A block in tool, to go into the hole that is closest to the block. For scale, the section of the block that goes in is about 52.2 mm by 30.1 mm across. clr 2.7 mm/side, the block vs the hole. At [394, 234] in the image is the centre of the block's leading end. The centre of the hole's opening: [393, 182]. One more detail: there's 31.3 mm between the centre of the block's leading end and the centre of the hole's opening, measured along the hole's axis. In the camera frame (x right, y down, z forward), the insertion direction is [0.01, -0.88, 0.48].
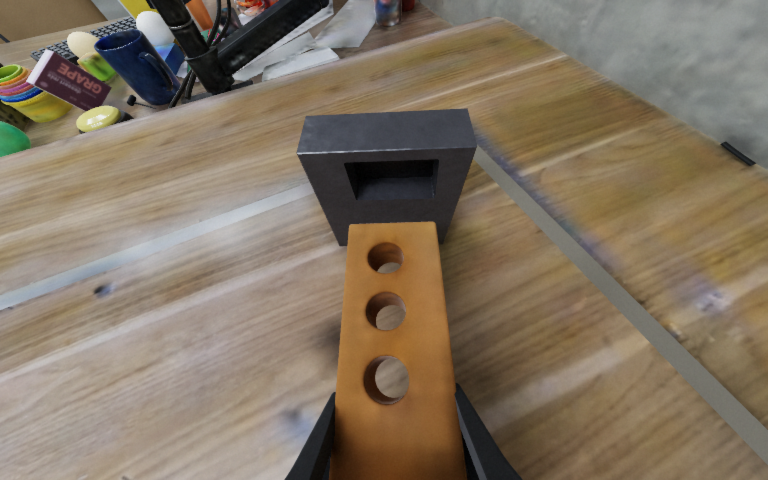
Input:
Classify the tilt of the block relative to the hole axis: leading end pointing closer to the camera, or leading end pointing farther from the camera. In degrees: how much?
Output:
closer, 1 degree
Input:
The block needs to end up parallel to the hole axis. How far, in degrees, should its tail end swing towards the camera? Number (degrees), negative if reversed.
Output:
1
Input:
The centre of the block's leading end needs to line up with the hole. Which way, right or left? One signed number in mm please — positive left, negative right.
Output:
0
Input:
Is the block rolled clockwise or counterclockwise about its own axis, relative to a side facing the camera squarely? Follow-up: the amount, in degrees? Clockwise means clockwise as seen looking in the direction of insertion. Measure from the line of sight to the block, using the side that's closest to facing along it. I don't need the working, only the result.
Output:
counterclockwise, 2 degrees
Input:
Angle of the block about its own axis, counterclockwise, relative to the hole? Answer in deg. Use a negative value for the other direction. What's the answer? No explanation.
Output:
1
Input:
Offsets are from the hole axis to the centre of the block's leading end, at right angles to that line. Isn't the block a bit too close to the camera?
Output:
No
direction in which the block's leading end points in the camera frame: [0.01, -0.88, 0.47]
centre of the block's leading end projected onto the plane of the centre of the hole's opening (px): [393, 195]
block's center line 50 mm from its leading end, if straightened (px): [395, 316]
